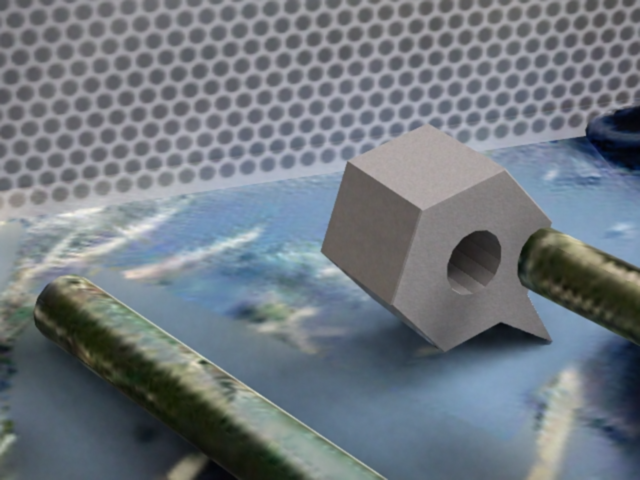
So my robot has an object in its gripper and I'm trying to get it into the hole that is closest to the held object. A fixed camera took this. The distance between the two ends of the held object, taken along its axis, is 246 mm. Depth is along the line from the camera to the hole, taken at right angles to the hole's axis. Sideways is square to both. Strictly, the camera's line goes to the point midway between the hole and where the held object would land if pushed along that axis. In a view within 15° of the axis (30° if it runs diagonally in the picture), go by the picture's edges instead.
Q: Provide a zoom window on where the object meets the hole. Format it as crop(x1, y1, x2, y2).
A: crop(340, 100, 640, 400)
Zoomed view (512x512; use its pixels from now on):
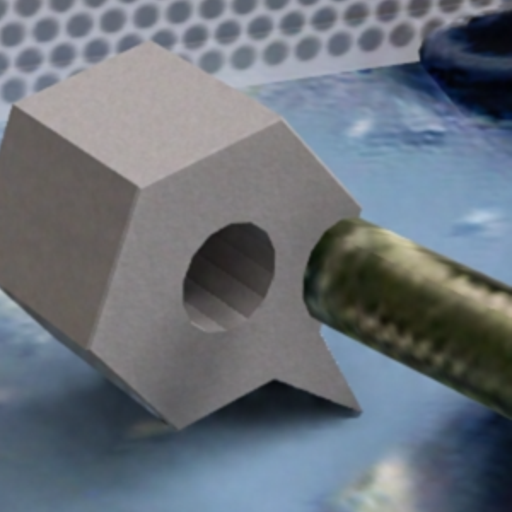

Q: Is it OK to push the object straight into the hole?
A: No. Tilt the object's back end 5.4 degrees down in the image and 3.2 degrees closer to the camera, pivoting on its leading end. Shift the object 1.52 cm down in the image. Then push it straight in.
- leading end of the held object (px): [340, 270]
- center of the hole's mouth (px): [229, 277]
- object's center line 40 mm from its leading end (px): [473, 334]
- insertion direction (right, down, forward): [-0.52, -0.39, 0.76]
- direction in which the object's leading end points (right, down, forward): [-0.60, -0.33, 0.72]
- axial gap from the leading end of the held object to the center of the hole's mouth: 2.69 cm
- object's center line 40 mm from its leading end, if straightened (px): [459, 345]
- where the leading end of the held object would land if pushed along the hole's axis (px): [267, 224]
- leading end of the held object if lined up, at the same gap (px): [301, 326]
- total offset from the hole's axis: 1.52 cm
